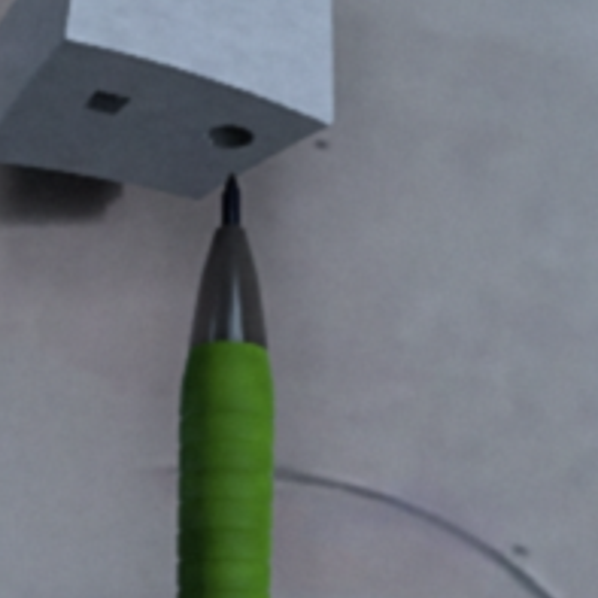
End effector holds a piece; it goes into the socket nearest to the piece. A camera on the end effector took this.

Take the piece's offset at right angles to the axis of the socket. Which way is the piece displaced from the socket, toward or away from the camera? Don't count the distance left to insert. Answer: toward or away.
away
